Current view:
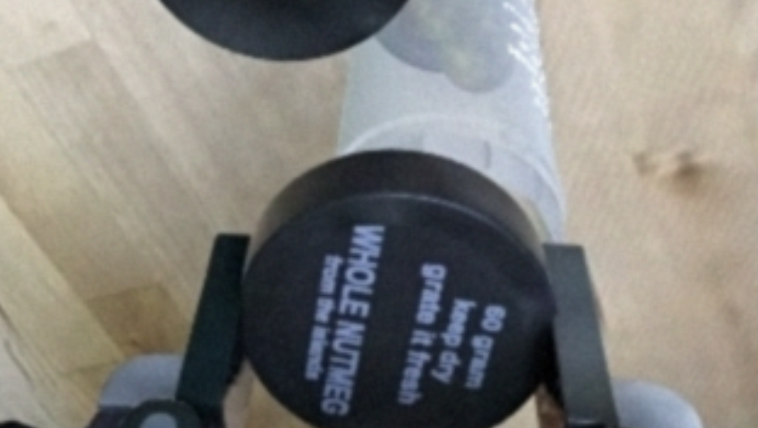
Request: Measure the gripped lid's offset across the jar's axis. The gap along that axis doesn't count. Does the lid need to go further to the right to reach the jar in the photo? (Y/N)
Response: Y

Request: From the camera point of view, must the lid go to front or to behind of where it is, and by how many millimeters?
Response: To behind, 10.3 mm

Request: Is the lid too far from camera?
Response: No

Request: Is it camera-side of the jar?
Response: Yes.

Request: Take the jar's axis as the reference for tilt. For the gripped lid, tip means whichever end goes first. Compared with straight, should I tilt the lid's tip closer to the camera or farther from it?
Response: Closer to the camera.

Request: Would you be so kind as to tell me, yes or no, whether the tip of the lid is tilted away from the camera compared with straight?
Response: Yes

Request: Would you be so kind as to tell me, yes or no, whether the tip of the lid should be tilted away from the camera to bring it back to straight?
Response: No

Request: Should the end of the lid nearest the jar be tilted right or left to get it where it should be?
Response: right

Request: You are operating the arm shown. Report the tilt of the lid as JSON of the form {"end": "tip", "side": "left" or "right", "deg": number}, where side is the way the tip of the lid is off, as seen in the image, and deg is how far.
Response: {"end": "tip", "side": "left", "deg": 3.1}
